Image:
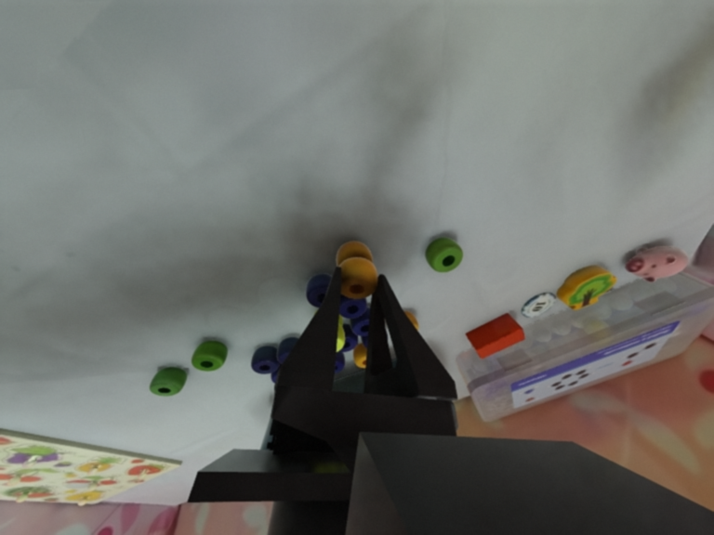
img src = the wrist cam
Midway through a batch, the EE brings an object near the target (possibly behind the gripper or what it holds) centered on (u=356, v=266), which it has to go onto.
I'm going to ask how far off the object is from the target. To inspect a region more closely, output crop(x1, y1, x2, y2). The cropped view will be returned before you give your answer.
crop(300, 210, 400, 310)
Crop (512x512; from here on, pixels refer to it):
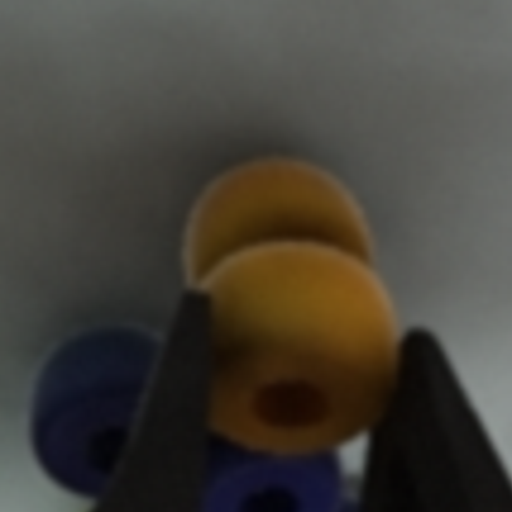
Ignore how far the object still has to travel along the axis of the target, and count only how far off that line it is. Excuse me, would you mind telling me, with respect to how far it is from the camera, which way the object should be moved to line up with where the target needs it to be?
Farther from the camera
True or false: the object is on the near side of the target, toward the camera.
True
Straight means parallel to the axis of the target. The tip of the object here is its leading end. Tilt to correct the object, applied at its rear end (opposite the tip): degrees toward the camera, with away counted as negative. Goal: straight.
11°
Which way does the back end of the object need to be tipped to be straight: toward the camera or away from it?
The back end needs to be tipped toward the camera.
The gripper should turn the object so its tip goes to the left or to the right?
So the tip goes to the left.
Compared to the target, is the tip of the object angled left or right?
Right.
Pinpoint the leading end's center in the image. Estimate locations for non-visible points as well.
(292, 298)
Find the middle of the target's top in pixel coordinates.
(287, 290)
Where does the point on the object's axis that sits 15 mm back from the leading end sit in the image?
(291, 384)
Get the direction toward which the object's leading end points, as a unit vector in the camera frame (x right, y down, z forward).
[0.01, -0.75, 0.66]
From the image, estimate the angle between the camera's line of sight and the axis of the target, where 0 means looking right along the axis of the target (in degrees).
37 degrees
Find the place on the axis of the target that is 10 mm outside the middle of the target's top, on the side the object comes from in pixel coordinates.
(298, 330)
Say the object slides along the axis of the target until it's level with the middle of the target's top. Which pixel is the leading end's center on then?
(283, 266)
